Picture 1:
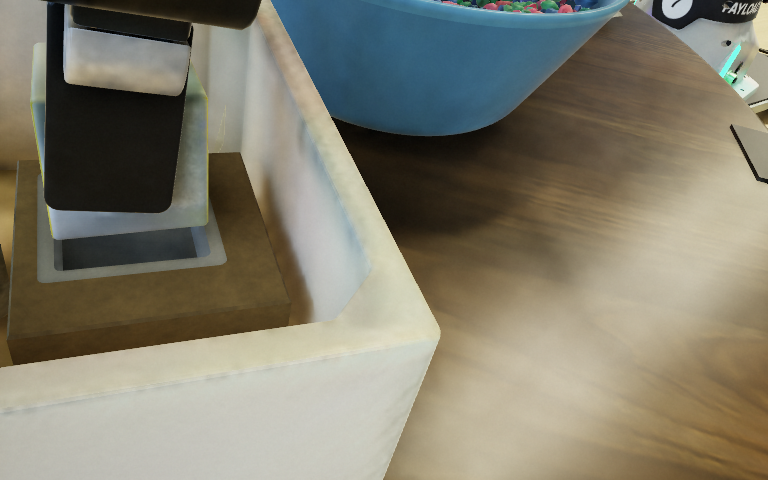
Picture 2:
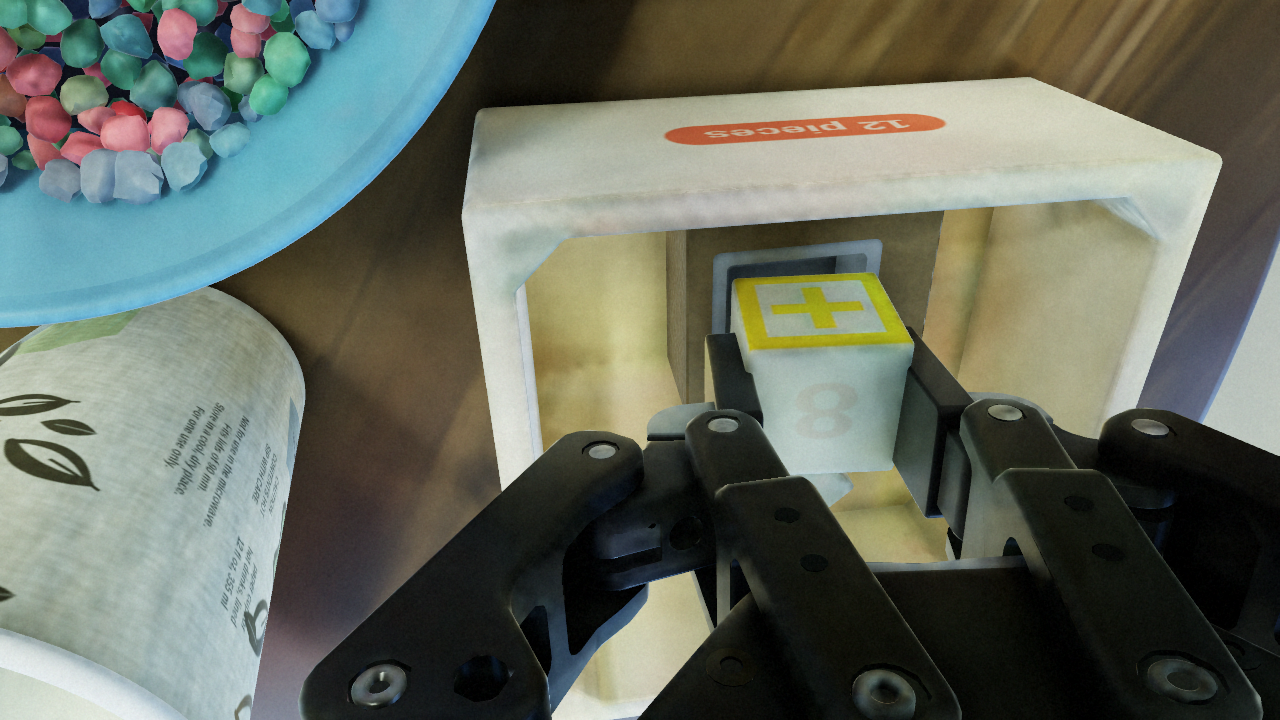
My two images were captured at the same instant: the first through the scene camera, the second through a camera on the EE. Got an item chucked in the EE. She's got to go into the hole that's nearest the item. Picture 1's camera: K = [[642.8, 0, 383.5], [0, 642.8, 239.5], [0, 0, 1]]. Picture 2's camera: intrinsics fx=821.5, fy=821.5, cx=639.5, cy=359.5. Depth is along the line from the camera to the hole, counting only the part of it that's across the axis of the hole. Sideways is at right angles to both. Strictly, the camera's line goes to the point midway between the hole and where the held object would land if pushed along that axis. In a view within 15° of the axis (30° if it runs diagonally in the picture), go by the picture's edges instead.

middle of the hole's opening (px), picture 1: x=129, y=216
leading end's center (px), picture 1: x=127, y=196
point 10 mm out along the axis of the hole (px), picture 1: x=126, y=180
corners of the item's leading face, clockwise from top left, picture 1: x=52, y=168, x=188, y=160, x=209, y=227, x=50, y=243
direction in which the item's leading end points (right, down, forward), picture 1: [-0.13, 0.82, 0.56]
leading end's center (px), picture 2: x=798, y=335
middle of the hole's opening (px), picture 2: x=793, y=323
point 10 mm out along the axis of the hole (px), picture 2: x=807, y=346
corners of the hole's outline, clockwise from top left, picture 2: x=727, y=264, x=868, y=252, x=852, y=375, x=723, y=388
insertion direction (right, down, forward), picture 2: [-0.13, -0.52, 0.85]
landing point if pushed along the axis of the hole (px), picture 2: x=791, y=323
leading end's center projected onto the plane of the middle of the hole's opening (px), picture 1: x=129, y=215

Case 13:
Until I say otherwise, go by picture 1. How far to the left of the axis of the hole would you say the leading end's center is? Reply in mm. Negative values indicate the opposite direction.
0.1

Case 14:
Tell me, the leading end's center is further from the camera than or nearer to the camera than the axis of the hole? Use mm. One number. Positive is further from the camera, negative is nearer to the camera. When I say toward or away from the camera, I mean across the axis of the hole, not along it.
0.4

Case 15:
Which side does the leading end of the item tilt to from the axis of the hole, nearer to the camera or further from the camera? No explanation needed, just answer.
nearer

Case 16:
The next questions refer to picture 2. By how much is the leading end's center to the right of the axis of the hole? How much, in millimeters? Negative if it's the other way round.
-0.4
